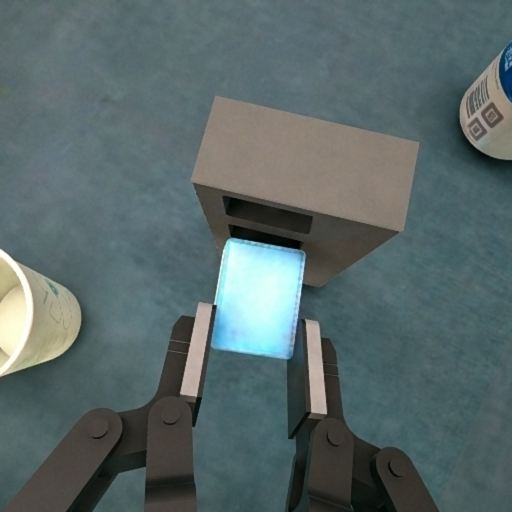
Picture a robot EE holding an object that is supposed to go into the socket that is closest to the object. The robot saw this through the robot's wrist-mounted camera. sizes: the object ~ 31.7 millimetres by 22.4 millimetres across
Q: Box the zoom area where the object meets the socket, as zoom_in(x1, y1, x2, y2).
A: zoom_in(180, 180, 380, 380)
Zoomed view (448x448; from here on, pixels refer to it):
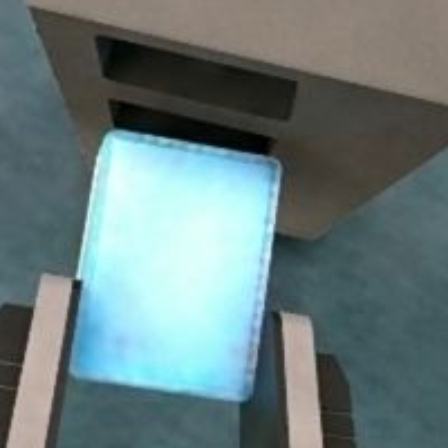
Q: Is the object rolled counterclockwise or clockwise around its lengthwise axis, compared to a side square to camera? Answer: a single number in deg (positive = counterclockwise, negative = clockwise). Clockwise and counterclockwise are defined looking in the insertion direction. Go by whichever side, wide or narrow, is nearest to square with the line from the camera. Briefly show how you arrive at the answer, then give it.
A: Across its leading end, its midline runs from [102, 138] to [268, 168]
Square to the camera, that would run from [102, 141] to [270, 166]
So it's rolled about 8° clockwise
Answer: -8
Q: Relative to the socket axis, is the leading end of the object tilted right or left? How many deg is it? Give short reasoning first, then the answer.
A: Leading end at [186, 153]
30 mm back along its center line: [162, 315]
If it were straight, that would be at [147, 312]
The difference has a component of 15.3 px right
At about 5.59 px/mm, that's 15.3 / 5.59 = 2.7 mm
Its tail end leans asin(2.7 / 30) = 5° that way, so its leading end points left
Answer: 5 degrees left
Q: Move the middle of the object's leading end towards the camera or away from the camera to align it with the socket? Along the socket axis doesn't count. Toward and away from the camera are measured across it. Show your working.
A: Leading end at [186, 153], socket at [190, 132]
Gap along the axis ≈ 6.1 mm
Pushed straight in, it lands at [194, 122]
Its miss has a component of 10.4 px towards the camera
Scale that way ≈ 1.24 px/mm
Offset = 10.4 / 1.24 = 8.4 mm
Answer: Away
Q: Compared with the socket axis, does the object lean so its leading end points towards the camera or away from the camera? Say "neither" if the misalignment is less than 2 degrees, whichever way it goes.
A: neither
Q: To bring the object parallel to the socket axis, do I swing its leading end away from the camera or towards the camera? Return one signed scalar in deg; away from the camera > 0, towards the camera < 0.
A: 0
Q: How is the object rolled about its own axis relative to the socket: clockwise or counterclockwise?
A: Clockwise
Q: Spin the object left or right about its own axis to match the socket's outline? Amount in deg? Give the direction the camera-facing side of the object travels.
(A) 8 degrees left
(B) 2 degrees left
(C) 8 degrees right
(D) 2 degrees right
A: A
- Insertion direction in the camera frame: [0.24, -0.95, 0.19]
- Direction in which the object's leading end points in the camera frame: [0.15, -0.97, 0.19]
